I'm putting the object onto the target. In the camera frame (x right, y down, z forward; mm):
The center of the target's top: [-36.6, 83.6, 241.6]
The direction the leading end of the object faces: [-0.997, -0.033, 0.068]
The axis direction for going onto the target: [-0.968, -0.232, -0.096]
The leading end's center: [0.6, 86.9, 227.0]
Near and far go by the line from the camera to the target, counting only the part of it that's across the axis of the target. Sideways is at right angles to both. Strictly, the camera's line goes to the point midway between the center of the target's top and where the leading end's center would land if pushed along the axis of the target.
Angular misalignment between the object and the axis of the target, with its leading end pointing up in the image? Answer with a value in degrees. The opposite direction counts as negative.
-8

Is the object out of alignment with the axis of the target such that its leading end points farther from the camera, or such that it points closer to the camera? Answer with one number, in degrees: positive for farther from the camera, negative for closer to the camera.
13

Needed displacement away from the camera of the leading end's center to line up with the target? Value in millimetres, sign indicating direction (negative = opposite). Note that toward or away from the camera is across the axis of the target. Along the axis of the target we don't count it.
19

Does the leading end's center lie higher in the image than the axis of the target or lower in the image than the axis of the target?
Lower
